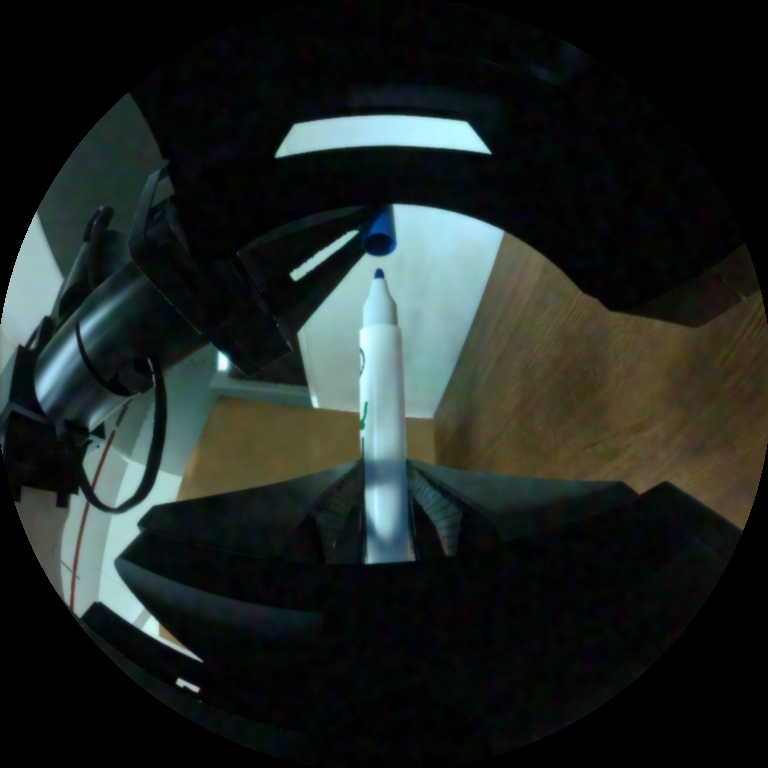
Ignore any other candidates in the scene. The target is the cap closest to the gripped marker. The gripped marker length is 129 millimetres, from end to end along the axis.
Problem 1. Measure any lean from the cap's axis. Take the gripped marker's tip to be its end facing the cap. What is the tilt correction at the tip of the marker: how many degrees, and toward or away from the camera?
9° away from the camera

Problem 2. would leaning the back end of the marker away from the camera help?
no

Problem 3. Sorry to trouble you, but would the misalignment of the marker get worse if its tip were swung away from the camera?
No
